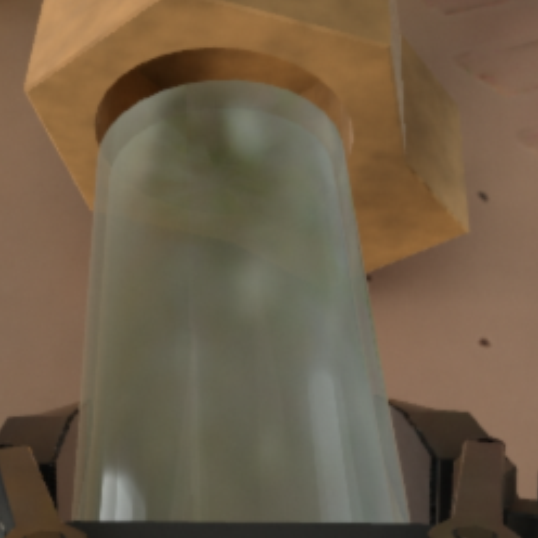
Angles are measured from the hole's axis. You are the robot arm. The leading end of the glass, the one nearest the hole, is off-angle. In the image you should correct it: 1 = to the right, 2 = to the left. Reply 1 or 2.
1
